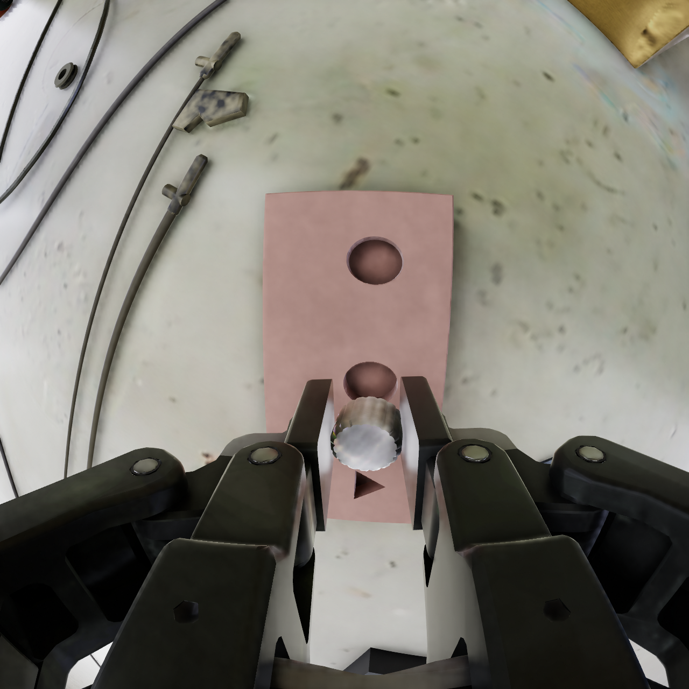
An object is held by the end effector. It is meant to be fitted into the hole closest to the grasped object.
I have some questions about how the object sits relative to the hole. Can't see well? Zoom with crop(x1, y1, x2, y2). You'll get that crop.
crop(270, 340, 420, 490)
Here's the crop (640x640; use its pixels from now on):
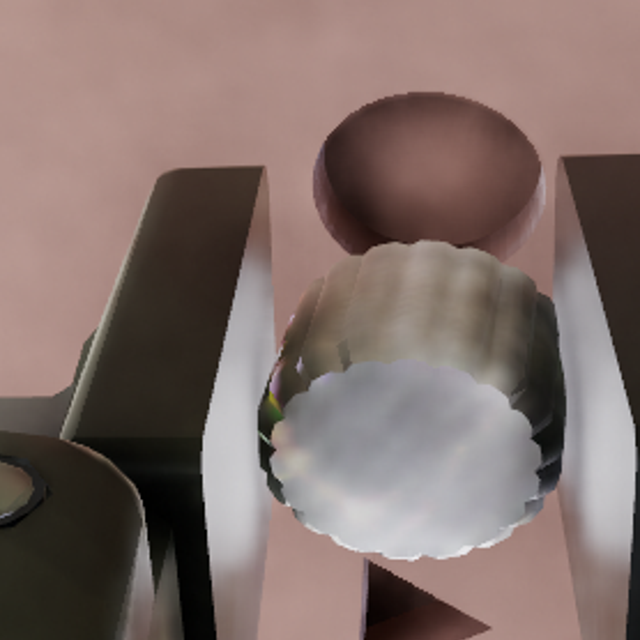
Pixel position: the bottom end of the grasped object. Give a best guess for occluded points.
[427, 351]
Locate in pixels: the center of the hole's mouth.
[428, 188]
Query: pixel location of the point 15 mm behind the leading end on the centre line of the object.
[411, 456]
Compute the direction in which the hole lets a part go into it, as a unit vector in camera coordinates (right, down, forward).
[0.11, -0.18, 0.98]
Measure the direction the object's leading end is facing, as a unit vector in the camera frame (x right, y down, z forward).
[0.13, -0.18, 0.97]
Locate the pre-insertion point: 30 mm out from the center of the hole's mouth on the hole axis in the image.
[412, 317]
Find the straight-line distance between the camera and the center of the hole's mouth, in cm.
12.7 cm
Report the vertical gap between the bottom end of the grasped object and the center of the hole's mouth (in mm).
32.4 mm
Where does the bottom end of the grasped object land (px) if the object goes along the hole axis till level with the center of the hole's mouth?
[442, 204]
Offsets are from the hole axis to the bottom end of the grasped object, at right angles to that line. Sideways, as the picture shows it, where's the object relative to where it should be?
Too far right
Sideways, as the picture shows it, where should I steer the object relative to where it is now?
Further left
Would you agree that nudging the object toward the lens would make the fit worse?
No
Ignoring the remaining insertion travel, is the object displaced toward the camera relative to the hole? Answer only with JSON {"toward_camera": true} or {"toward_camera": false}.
{"toward_camera": false}
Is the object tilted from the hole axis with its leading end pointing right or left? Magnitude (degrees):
Right, 1°
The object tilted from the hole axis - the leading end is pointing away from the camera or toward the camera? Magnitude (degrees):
0°
